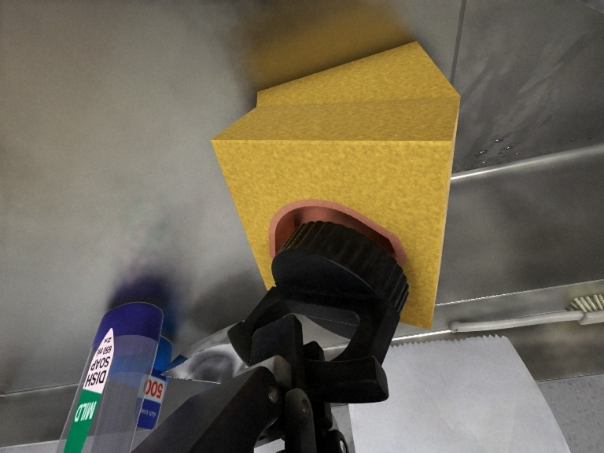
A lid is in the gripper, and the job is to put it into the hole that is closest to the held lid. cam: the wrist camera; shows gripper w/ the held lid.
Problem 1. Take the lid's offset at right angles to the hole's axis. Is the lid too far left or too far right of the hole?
right

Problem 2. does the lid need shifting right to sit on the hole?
no

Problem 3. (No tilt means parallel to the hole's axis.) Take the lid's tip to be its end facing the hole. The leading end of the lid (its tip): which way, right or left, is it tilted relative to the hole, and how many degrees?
Right, 5.8°

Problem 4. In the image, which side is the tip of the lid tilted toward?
Right

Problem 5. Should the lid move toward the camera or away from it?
away

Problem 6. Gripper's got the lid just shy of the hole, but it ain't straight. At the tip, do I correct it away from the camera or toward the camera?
Away

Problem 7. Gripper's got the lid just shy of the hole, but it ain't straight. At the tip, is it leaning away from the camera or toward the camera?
Toward

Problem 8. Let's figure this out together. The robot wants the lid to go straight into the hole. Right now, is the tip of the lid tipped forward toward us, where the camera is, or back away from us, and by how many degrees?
Forward toward us, 6.9 degrees.
